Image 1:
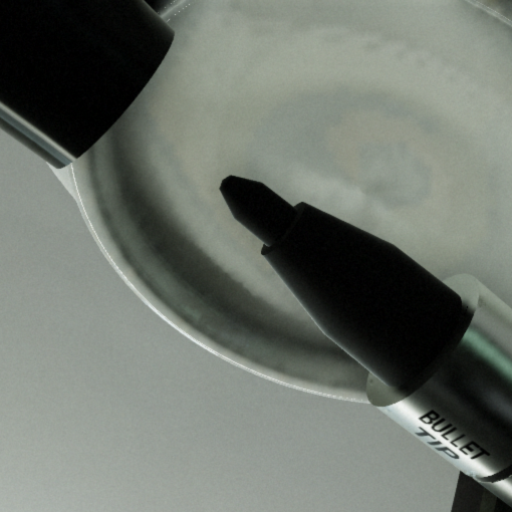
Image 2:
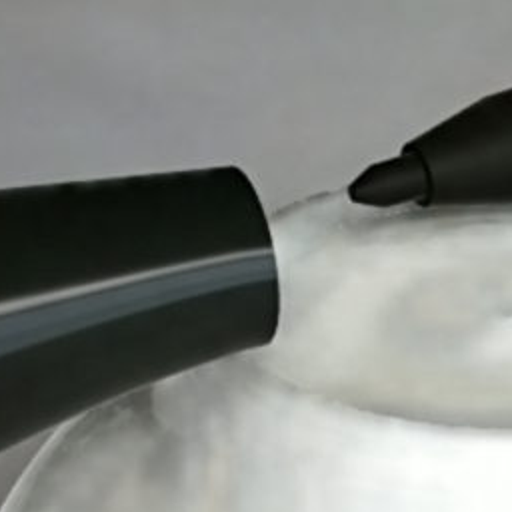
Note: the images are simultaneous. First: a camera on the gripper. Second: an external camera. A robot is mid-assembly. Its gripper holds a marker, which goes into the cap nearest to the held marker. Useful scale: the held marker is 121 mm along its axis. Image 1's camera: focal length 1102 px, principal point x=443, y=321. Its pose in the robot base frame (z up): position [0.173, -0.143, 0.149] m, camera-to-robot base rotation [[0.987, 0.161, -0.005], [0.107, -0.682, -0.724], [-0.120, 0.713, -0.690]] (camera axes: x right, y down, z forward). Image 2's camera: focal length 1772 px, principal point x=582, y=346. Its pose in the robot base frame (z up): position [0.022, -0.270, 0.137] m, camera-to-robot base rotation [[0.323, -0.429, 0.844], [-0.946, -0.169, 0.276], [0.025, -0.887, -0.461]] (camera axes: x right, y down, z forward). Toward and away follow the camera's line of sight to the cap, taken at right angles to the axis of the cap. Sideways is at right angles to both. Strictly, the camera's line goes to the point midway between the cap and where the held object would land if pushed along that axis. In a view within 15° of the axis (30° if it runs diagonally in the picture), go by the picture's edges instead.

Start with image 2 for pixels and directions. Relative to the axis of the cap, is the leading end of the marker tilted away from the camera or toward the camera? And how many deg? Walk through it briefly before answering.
Leading end at x=348, y=194
10 mm back along its center line: x=447, y=166
If it were straight, that would be at x=452, y=177
The difference has a component of 2.2 px away from the camera
At about 4.41 px/mm, that's 2.2 / 4.41 = 0.5 mm
Its back end leans asin(0.5 / 10) = 3° that way, so its leading end points toward the camera
Final answer: 3° toward
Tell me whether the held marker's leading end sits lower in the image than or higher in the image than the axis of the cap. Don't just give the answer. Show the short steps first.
Leading end at x=348, y=194, cap at x=246, y=256
Gap along the axis ≈ 10.6 mm
Pushed straight in, it lands at x=233, y=213
Its miss has a component of 44.2 px up in the image
Scale that way ≈ 11.8 px/mm
Offset = 44.2 / 11.8 = 3.7 mm
Final answer: higher
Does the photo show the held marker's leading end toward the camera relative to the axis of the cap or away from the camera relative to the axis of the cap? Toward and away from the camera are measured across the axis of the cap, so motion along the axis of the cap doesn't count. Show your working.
Image 2: leading end at x=348, y=194, cap at x=246, y=256
Image 1: leading end at x=222, y=179, cap at x=113, y=97
Let g be the gap along the axis, d the offset away from image 2's camera, and s the offset downward in image 2
s ≈ -3.7 mm
In image 2 it looks 9.7 mm out along the axis: 0.96 g - 0.29 d = 9.7
In image 1 it looks -0.5 mm across the axis (down is positive): -0.96 d - 0.28 s = -0.5
Solving: g = 10.6 mm, d = 1.6 mm
Final answer: away
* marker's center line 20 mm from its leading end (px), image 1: x=391, y=315
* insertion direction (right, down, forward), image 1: [-0.66, -0.57, -0.49]
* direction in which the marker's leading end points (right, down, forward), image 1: [-0.71, -0.58, -0.39]
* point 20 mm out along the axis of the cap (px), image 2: x=460, y=218
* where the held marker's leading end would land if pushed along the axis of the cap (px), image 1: x=124, y=98
